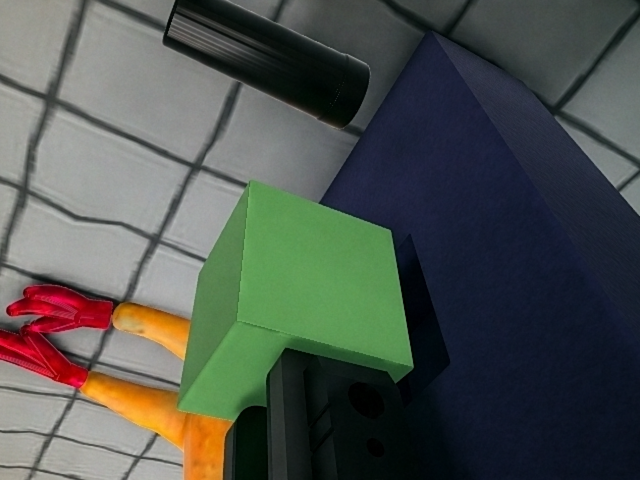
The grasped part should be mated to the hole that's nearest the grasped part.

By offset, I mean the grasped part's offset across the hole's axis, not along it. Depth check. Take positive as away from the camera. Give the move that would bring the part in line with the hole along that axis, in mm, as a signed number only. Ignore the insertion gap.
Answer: -1

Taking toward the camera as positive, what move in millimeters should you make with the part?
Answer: 1 mm

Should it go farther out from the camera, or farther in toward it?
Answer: Farther in toward the camera, 1 mm.

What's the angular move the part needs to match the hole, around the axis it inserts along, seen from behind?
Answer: 7 degrees counterclockwise

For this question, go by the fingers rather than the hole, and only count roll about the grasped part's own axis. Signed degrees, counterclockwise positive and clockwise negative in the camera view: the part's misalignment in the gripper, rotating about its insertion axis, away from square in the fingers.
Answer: -6°

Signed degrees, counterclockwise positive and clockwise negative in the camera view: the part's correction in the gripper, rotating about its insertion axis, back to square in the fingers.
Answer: 6°
